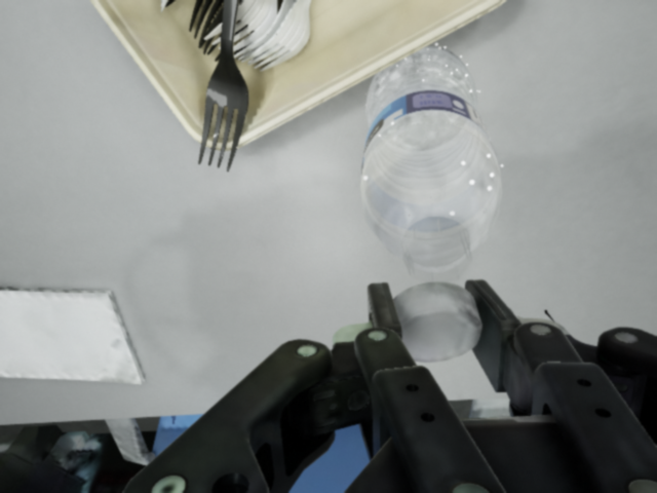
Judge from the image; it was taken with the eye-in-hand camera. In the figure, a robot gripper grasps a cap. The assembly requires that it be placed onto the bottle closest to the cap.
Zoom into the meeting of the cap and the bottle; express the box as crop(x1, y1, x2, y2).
crop(340, 210, 550, 420)
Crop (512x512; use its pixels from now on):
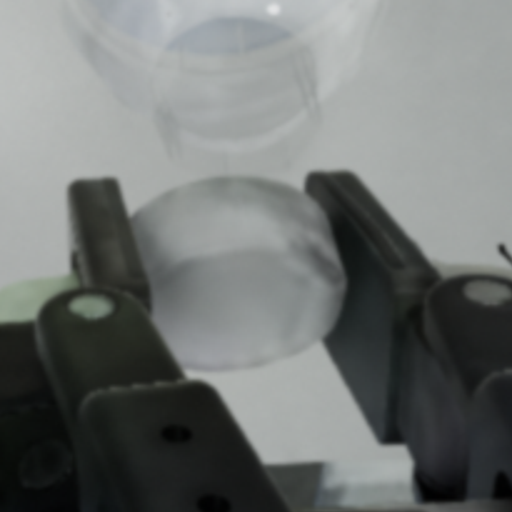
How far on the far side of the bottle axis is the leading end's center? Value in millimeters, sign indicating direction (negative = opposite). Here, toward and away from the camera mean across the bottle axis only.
8
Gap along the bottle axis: 17 mm
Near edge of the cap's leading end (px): (214, 173)
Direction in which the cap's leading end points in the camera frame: [-0.02, -0.71, 0.71]
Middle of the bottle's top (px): (236, 121)
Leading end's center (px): (219, 242)
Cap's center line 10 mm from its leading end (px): (232, 302)
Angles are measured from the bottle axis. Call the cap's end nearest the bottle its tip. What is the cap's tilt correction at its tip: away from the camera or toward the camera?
The tip needs 11.9° away from the camera.
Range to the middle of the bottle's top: 17.3 cm
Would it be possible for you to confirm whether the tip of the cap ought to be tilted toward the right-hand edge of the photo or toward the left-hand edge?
It ought to be tilted toward the right-hand edge.
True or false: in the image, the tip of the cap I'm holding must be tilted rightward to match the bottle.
True
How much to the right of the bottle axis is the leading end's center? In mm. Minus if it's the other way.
-4
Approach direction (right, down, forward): [0.12, -0.56, 0.82]
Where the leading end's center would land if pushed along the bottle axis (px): (213, 166)
